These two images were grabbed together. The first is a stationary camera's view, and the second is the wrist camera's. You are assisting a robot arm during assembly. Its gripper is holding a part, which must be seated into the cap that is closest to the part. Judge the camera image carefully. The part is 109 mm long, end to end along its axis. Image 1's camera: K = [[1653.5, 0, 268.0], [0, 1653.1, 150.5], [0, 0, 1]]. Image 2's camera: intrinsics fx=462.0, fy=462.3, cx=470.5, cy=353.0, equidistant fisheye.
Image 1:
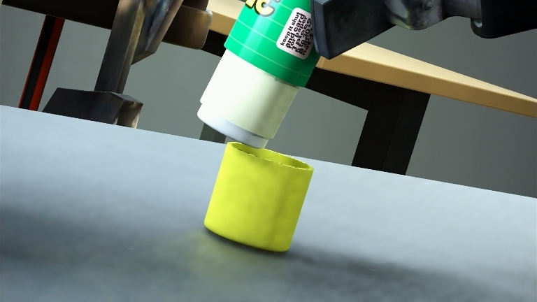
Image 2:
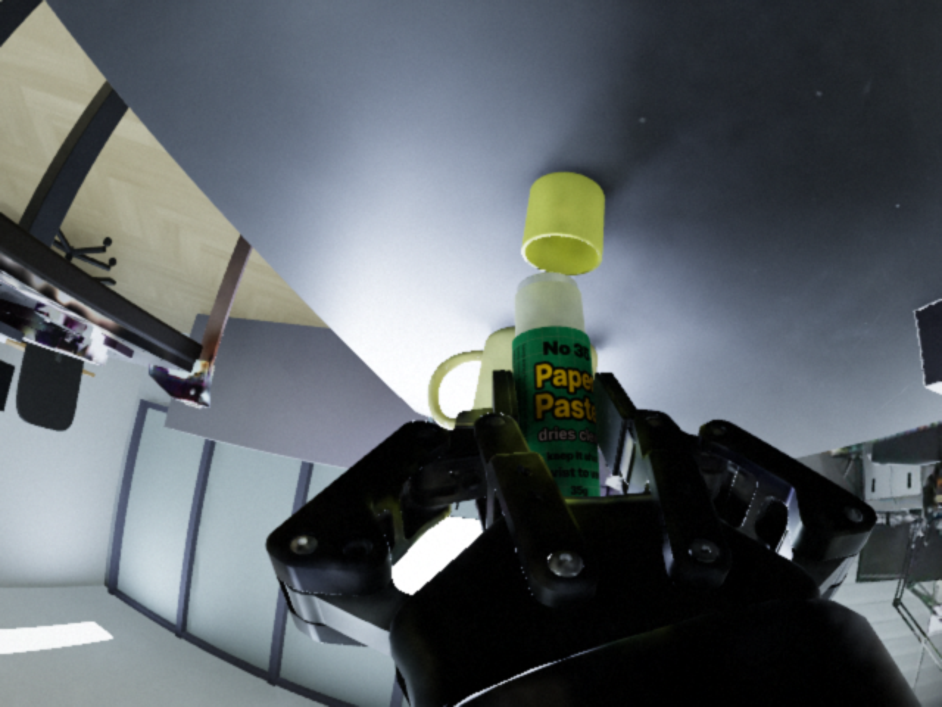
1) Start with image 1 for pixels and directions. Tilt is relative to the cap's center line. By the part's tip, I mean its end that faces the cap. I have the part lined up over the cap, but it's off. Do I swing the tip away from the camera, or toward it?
Toward the camera.

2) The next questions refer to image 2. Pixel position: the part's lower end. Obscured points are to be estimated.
[547, 288]

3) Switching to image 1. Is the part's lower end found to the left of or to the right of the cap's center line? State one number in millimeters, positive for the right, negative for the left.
-15

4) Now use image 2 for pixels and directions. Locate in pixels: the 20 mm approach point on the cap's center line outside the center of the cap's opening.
[556, 304]

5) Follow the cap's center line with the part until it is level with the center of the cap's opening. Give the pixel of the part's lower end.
[548, 277]

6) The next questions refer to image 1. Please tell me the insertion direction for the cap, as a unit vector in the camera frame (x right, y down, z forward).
[-0.29, 0.95, 0.11]

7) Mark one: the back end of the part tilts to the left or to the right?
right

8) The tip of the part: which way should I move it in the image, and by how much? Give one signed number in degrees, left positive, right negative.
-10°

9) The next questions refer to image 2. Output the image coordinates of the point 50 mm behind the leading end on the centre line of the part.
[554, 407]

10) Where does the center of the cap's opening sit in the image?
[561, 256]

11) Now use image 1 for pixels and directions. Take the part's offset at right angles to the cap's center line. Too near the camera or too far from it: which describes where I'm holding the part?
Too near the camera.

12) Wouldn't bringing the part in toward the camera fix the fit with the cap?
No

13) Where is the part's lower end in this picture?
[229, 132]

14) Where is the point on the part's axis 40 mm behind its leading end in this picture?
[285, 24]

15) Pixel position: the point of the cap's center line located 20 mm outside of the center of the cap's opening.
[288, 98]

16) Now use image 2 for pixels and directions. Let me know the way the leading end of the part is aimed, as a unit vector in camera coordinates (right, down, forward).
[0.02, -0.92, 0.40]

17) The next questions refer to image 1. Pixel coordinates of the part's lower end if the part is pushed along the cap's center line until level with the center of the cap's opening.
[225, 146]

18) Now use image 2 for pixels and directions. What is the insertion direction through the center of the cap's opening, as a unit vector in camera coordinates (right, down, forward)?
[0.17, -0.94, 0.29]

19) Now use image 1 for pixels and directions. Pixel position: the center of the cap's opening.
[270, 155]
